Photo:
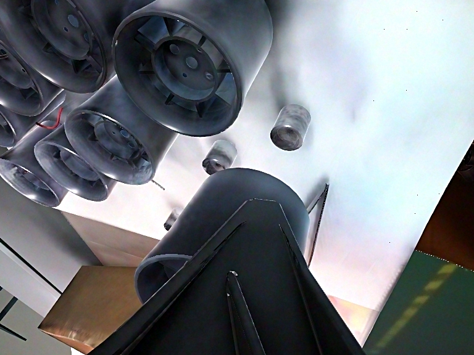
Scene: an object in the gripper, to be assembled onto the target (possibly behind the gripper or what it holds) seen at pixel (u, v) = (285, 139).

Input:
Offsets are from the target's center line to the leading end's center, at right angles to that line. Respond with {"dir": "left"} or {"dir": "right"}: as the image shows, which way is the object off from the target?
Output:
{"dir": "left"}
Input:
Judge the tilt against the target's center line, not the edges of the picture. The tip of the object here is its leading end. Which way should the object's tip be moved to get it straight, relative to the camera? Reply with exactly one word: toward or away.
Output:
toward
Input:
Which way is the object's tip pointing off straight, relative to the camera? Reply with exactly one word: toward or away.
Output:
away
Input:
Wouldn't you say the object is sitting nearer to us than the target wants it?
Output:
No
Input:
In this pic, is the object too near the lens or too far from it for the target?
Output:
Too far
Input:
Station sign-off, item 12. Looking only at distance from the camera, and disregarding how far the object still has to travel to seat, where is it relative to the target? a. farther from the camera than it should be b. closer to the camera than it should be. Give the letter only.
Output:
a
